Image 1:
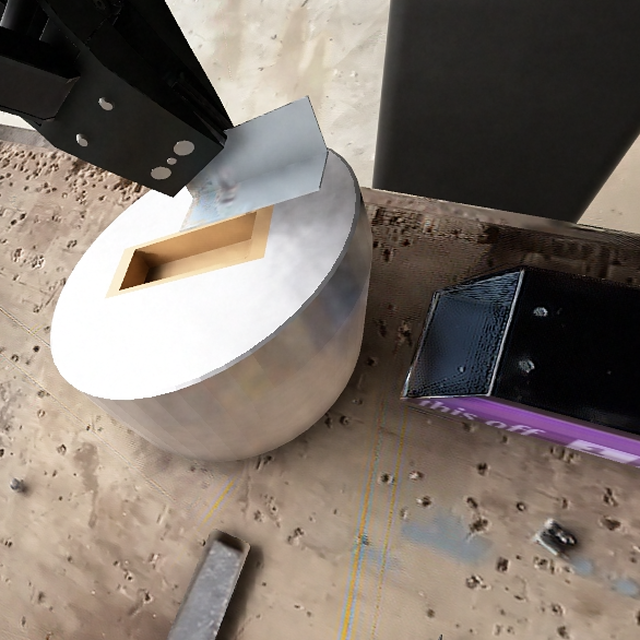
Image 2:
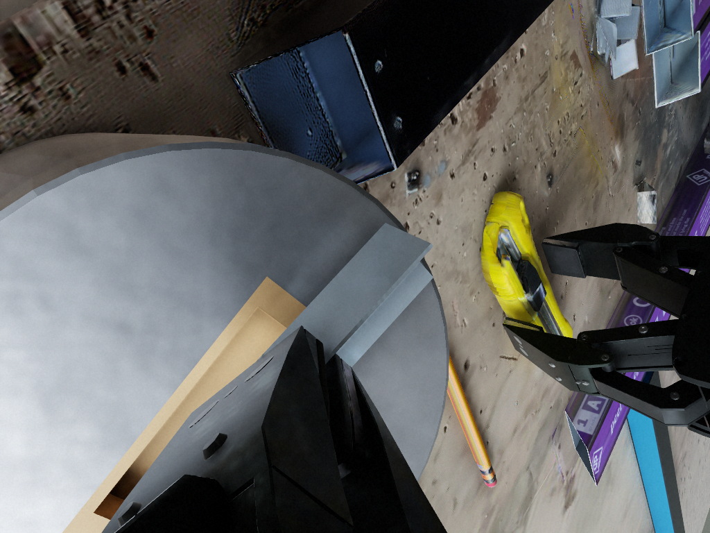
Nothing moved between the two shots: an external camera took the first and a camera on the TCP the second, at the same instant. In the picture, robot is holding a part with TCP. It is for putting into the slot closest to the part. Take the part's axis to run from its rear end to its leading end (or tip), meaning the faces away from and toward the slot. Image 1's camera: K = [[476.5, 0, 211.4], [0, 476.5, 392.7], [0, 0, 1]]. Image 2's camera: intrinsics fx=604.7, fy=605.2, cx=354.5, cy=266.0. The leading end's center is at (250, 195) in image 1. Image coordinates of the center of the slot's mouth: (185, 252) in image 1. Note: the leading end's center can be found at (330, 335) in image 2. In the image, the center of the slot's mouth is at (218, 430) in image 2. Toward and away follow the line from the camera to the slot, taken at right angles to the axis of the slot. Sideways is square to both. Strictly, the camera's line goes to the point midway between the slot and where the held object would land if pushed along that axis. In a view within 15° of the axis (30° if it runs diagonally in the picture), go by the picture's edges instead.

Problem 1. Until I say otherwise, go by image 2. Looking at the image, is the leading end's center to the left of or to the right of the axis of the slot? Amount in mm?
Right, 29.9 mm
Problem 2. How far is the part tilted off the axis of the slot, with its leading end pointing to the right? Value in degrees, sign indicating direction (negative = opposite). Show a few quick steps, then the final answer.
Leading end at (330, 335)
10 mm back along its center line: (351, 355)
If it were straight, that would be at (353, 354)
The difference has a component of 2.2 px to the left
At about 5.32 px/mm, that's 2.2 / 5.32 = 0.4 mm
Its rear end leans asin(0.4 / 10) = 2° that way, so its leading end points to the right
Answer: 2
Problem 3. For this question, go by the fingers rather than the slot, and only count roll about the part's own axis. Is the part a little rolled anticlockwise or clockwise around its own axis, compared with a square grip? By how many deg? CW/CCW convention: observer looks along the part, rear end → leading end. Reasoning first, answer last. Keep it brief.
Across its leading end, its midline runs from (249, 423) to (409, 250)
Square in the fingers, that would run from (250, 424) to (408, 249)
So it's rolled about 0°
Answer: 0°
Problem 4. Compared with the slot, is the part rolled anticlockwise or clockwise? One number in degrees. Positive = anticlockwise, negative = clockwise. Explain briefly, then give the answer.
Across its leading end, its midline runs from (249, 423) to (409, 250)
Matched to the slot, that would run from (255, 428) to (404, 245)
So it's rolled about 4° clockwise
Answer: -4
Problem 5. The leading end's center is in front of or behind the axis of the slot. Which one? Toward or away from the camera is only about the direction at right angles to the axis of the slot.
In front
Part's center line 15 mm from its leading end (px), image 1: (227, 151)
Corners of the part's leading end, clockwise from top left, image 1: (194, 199), (328, 152), (319, 190), (180, 232)
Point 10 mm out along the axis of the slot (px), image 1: (170, 230)
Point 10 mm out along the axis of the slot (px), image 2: (231, 454)
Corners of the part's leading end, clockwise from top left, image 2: (385, 222), (431, 276), (278, 444), (218, 401)
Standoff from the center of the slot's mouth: 12.8 mm
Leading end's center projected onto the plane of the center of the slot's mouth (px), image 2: (306, 315)
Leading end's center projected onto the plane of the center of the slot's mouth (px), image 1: (265, 227)
